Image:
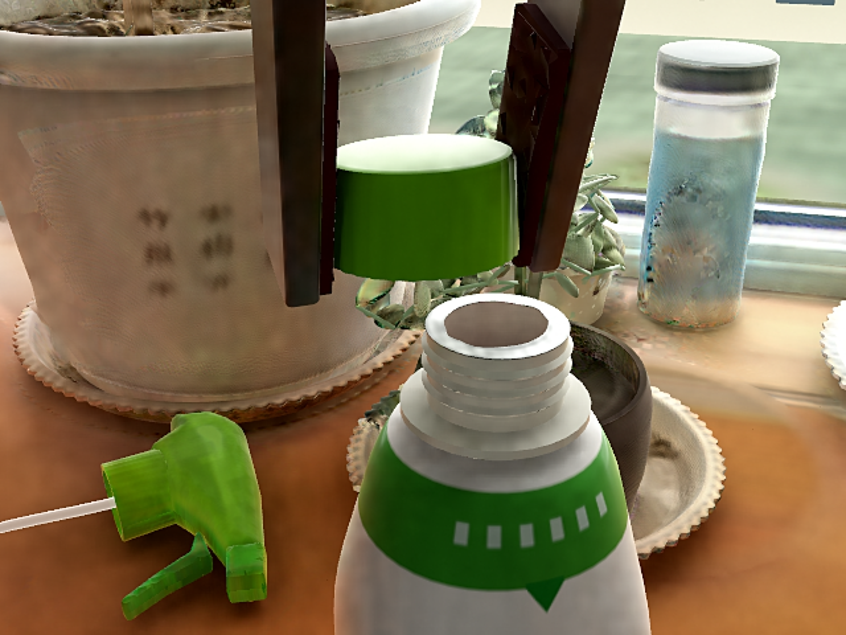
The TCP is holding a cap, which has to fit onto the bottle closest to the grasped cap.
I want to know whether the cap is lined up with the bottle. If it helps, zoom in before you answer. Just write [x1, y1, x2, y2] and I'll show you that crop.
[220, 90, 690, 560]
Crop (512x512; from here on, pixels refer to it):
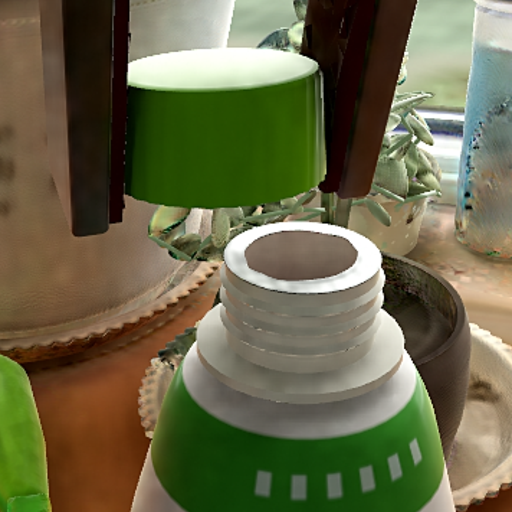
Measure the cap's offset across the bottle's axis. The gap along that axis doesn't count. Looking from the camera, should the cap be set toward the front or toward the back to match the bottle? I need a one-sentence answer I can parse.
It should be set toward the back.
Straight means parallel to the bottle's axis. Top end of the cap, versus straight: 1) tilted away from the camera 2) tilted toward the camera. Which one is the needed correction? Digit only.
2
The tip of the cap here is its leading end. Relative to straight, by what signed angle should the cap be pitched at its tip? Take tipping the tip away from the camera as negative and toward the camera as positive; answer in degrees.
-6°
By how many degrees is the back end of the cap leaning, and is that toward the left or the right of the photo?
2°, toward the left.
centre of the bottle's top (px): (302, 255)
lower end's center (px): (220, 175)
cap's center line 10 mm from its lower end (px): (217, 109)
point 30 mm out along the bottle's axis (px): (308, 73)
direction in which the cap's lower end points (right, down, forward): [0.04, 0.94, 0.35]
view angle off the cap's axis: 73 degrees
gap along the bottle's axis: 15.7 mm
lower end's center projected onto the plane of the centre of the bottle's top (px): (220, 268)
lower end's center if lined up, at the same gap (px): (305, 163)
